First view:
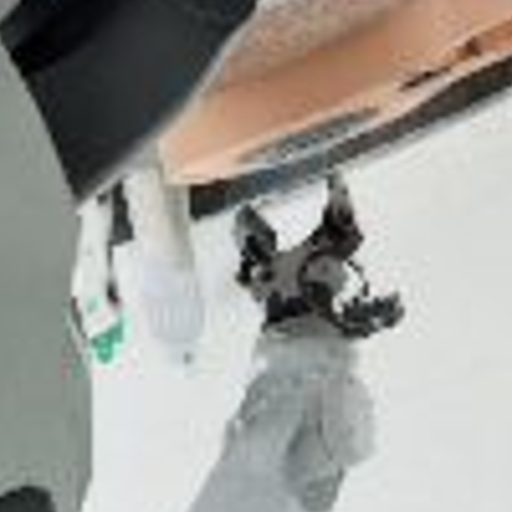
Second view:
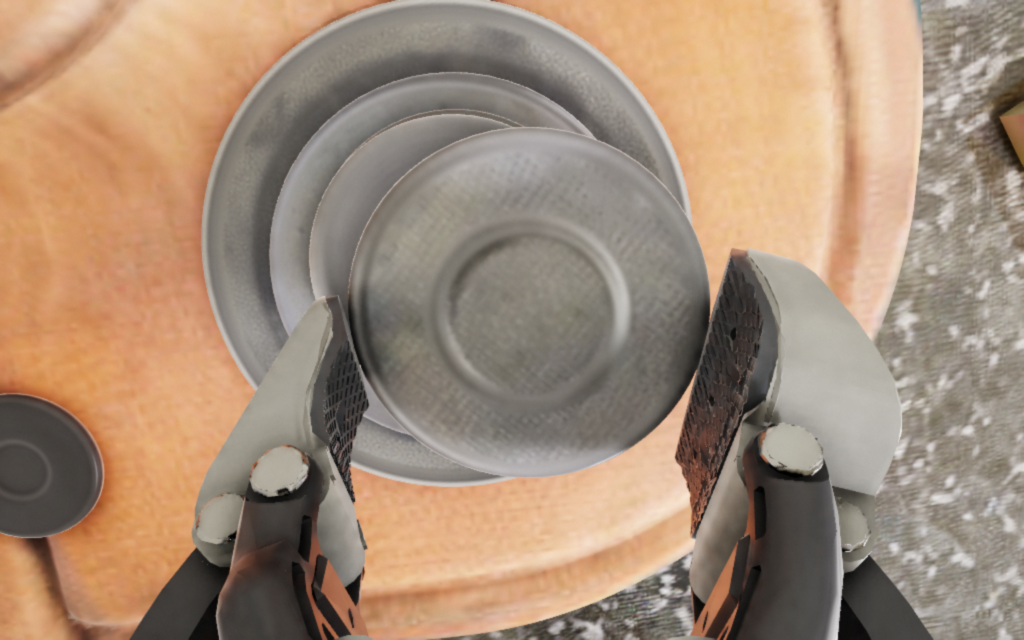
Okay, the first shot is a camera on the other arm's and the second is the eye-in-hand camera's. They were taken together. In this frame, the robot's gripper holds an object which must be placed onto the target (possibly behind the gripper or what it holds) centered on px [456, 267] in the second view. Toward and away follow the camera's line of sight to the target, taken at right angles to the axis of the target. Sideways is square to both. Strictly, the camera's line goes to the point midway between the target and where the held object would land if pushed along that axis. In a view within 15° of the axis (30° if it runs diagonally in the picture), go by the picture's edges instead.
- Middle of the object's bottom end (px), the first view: (296, 191)
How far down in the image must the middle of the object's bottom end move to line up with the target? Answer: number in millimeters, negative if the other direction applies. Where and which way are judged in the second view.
-5.9
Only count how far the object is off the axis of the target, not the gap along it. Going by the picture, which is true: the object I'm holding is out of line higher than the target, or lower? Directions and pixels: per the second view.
lower
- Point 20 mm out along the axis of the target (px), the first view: (313, 173)
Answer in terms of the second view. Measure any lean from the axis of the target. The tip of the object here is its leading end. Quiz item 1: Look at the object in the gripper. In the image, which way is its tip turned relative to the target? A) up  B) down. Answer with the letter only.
A
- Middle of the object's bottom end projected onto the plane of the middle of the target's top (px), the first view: (289, 159)
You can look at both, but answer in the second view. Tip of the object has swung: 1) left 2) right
2
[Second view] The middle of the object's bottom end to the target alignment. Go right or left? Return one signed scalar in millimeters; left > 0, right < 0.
16.1
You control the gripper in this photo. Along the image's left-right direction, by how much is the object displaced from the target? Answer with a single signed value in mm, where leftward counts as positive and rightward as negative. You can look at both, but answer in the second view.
-16.1 mm
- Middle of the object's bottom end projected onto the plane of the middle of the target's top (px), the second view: (519, 290)
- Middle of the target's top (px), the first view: (308, 153)
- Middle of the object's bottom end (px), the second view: (527, 314)
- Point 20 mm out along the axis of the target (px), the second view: (453, 279)
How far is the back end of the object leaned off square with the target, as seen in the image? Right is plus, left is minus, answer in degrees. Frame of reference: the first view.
3°
